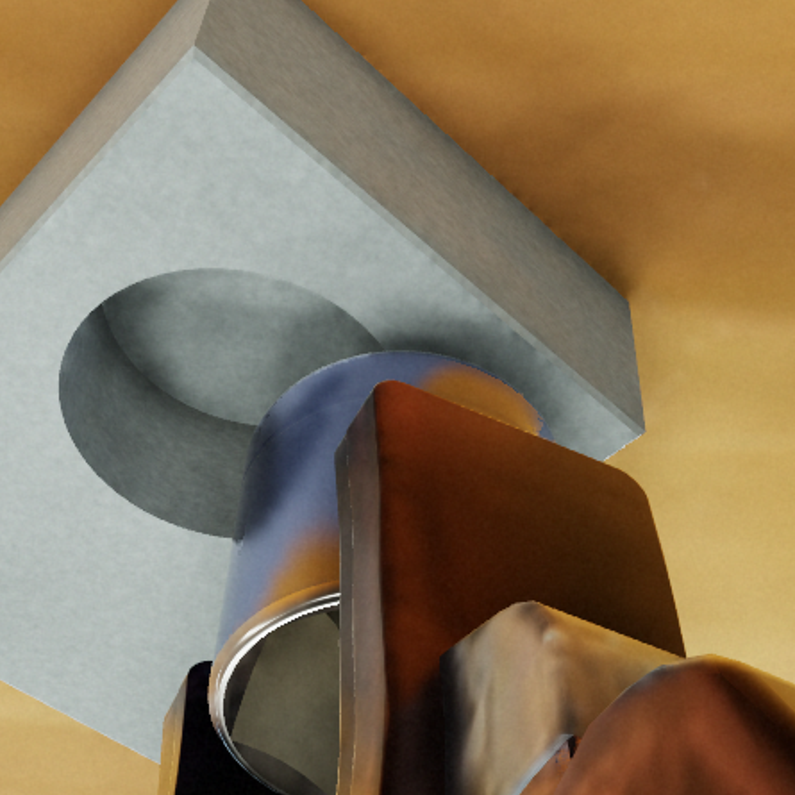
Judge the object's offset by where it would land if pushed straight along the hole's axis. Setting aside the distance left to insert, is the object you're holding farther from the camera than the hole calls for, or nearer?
Farther
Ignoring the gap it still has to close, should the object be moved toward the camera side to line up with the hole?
Yes
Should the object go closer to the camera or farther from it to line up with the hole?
Closer
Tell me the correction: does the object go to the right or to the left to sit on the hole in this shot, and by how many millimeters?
To the left, 15.0 millimeters
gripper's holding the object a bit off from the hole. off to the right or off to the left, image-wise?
to the right
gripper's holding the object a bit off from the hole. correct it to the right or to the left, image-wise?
to the left
